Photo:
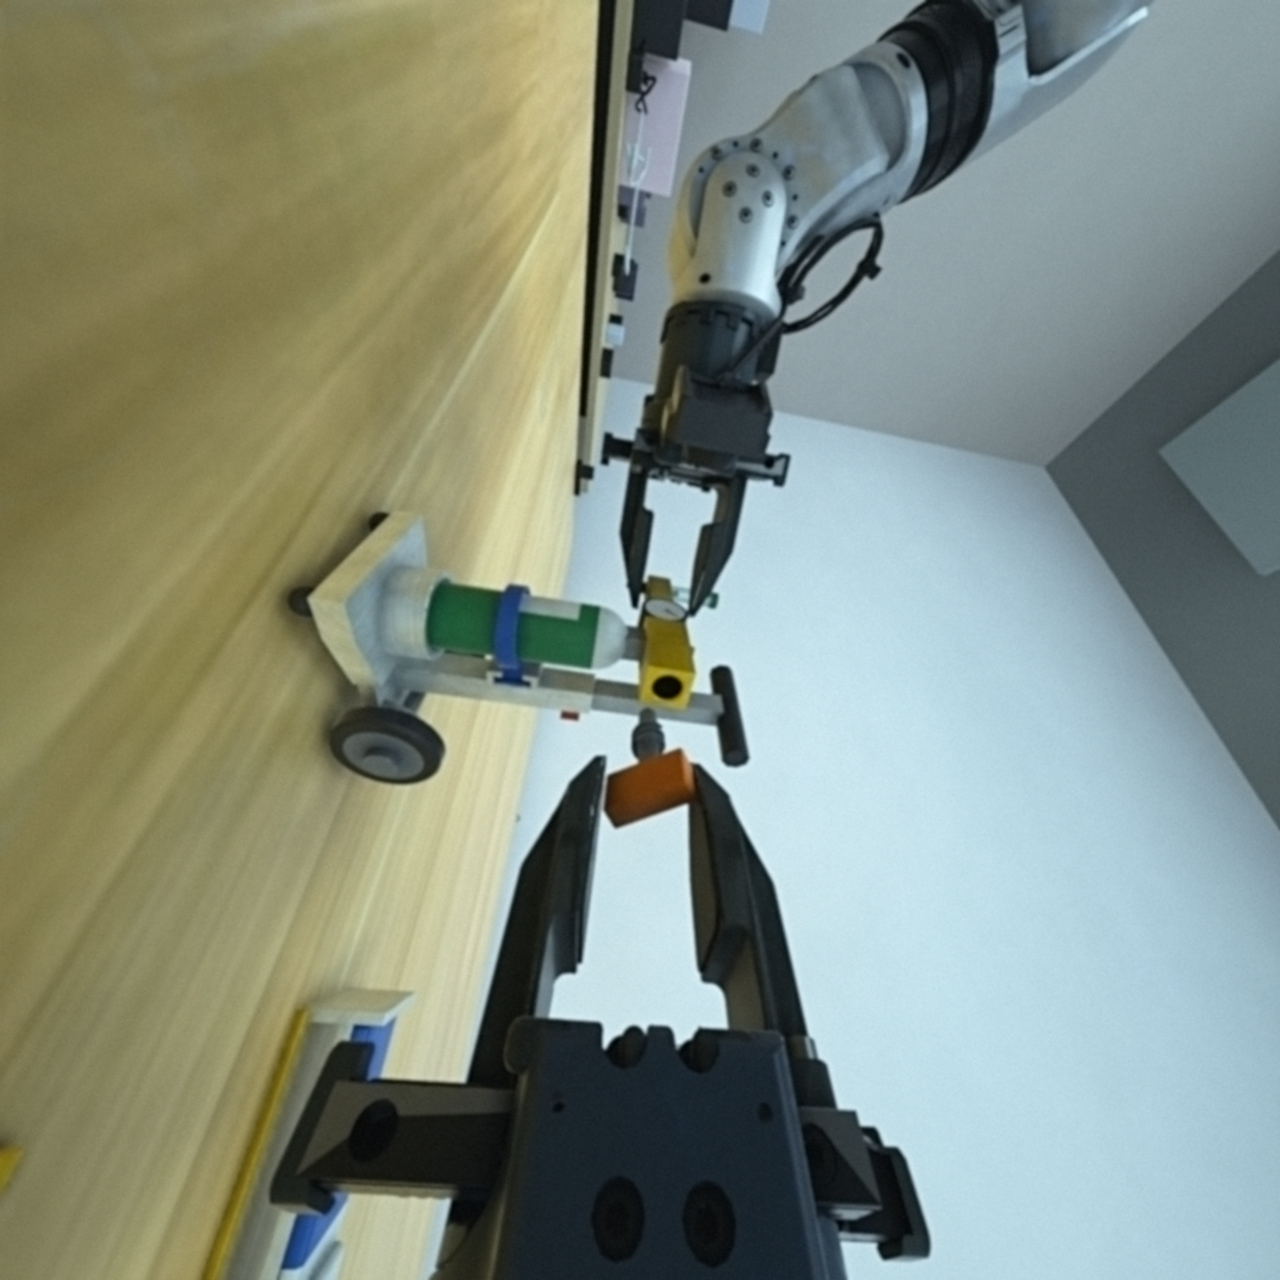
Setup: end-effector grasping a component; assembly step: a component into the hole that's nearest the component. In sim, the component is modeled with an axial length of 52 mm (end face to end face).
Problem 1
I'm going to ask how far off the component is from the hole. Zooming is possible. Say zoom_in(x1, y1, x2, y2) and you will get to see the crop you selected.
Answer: zoom_in(570, 650, 720, 800)
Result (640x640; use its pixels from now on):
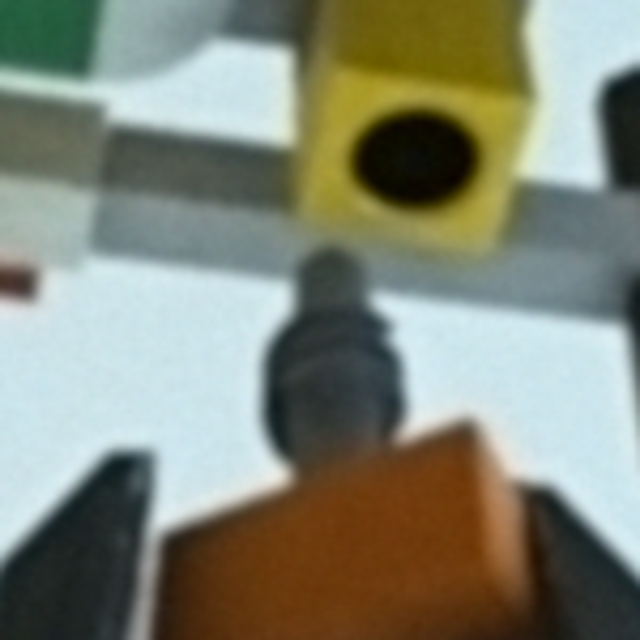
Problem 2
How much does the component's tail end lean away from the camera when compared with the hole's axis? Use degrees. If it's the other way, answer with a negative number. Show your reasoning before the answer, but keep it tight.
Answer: If it were straight, the component would be seen about 40° from end-on
It's seen about 31° from end-on
Its tail end leans 40 - 31 = 9° toward the camera, so its leading end points away from the camera
Answer: -9
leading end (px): (331, 255)
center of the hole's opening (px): (415, 164)
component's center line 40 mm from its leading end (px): (336, 547)
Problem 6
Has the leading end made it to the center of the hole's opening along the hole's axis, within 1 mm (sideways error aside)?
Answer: no
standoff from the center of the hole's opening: 13.5 mm
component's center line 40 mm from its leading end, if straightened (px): (339, 611)
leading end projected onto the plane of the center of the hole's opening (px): (329, 165)
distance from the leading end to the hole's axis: 8.4 mm
